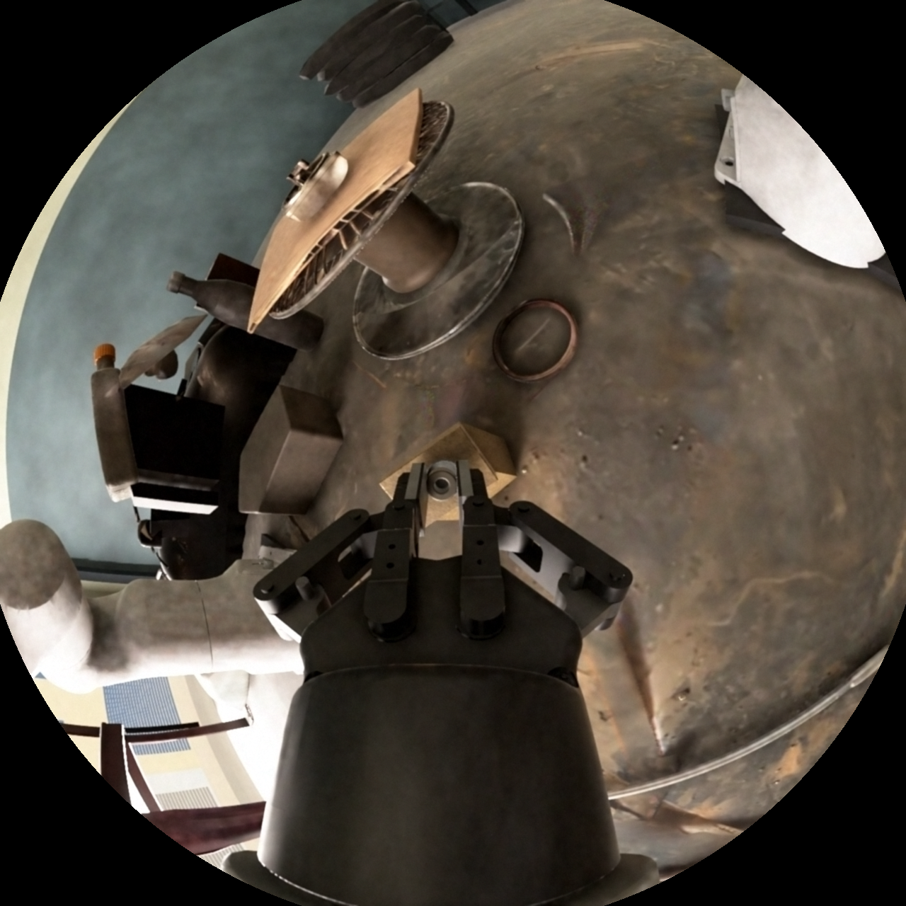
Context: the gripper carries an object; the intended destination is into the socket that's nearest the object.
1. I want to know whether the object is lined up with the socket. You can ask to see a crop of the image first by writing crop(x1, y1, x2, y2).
crop(390, 430, 490, 530)
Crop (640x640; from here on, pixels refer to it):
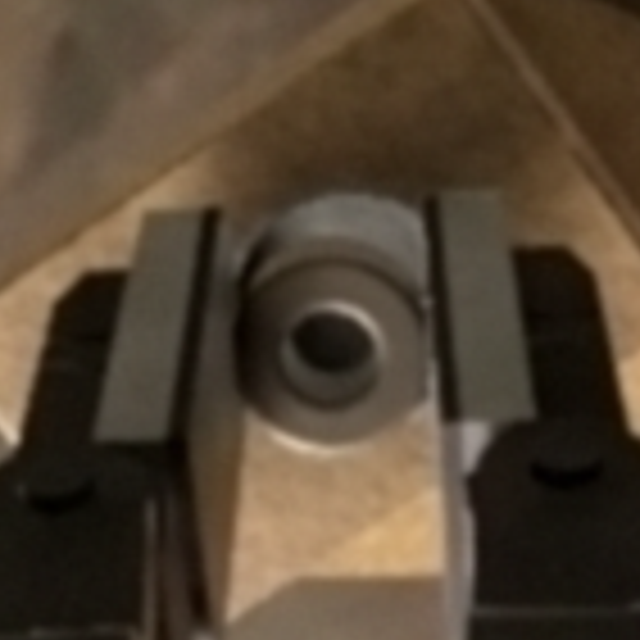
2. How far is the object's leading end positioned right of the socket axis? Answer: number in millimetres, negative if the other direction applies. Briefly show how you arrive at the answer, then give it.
Leading end at (334, 329), socket at (353, 311)
Gap along the axis ≈ 4.4 mm
Pushed straight in, it lands at (335, 312)
Its miss has a component of 18.0 px left
Scale that way ≈ 11.15 px/mm
Offset = 18.0 / 11.15 = 1.6 mm
Answer: -1.6
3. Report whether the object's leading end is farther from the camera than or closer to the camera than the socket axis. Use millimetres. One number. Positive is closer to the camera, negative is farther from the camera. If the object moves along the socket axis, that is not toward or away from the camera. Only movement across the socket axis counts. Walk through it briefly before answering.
Leading end at (334, 329), socket at (353, 311)
Gap along the axis ≈ 4.4 mm
Pushed straight in, it lands at (335, 312)
Its miss has a component of 2.1 px farther from the camera
Scale that way ≈ 10.48 px/mm
Offset = 2.1 / 10.48 = 0.2 mm
Answer: -0.2
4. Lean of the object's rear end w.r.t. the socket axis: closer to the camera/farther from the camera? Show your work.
If it were straight, the object would be seen about 20° from end-on
It's seen about 13° from end-on
Its rear end leans 20 - 13 = 7° closer to the camera, so its leading end points farther from the camera
Answer: closer
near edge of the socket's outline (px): (361, 194)
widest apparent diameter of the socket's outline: 244 px
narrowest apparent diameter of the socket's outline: 228 px
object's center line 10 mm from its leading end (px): (330, 355)
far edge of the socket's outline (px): (346, 423)
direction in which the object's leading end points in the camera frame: [0.00, -0.13, 0.99]
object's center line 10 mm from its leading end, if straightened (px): (331, 370)
